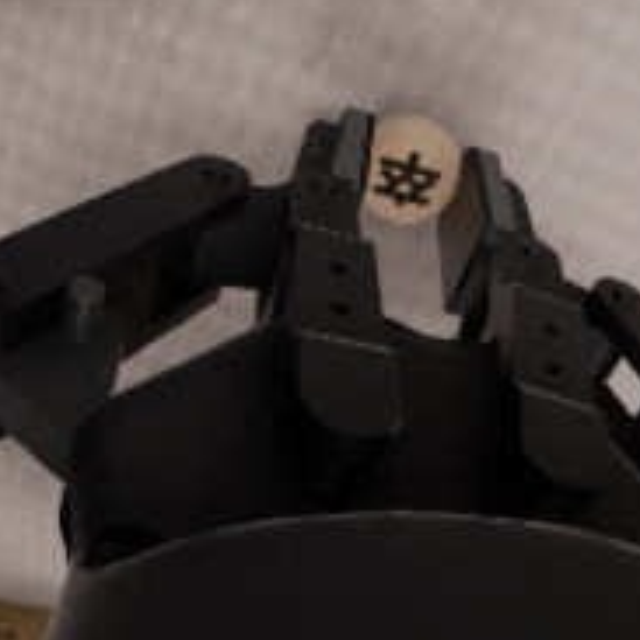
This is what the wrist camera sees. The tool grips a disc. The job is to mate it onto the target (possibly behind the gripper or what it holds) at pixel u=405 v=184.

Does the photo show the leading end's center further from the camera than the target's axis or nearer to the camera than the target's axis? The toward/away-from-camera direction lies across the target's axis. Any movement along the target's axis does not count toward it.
Nearer
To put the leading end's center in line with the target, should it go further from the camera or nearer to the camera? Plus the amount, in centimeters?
0.92 cm further
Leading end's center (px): (406, 158)
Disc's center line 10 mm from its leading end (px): (406, 177)
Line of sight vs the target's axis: 28.3 degrees
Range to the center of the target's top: 19.7 cm
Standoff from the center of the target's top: 0.39 cm
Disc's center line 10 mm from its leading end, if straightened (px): (406, 178)
